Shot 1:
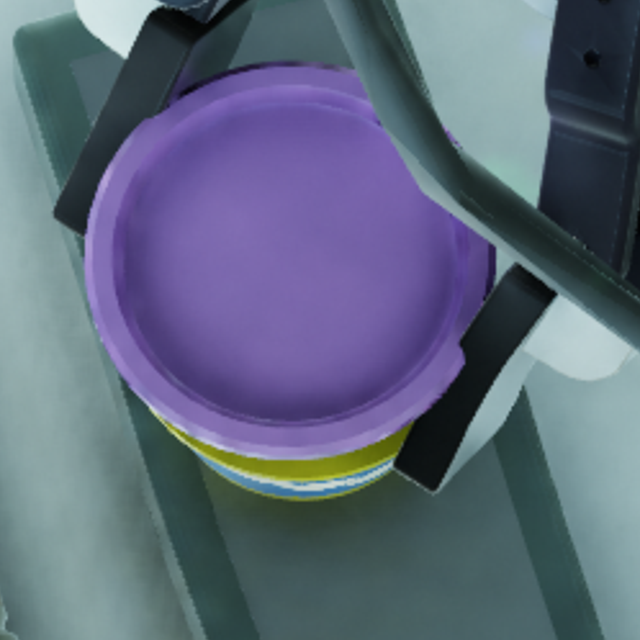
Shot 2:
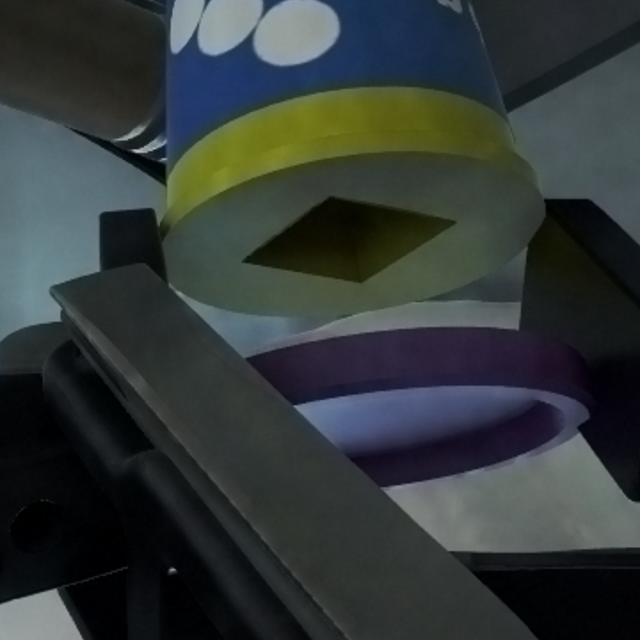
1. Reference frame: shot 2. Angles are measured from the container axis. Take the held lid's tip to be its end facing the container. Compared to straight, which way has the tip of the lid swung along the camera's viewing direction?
Toward the camera
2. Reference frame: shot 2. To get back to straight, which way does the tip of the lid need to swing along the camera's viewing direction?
Away from the camera
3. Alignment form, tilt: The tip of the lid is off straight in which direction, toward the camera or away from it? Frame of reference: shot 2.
The tip is off straight by 2.4° toward the camera.
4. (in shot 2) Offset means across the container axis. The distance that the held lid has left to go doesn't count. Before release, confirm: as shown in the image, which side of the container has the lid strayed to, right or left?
Left
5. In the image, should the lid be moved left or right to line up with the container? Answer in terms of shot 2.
Right
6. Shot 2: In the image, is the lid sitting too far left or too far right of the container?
Left
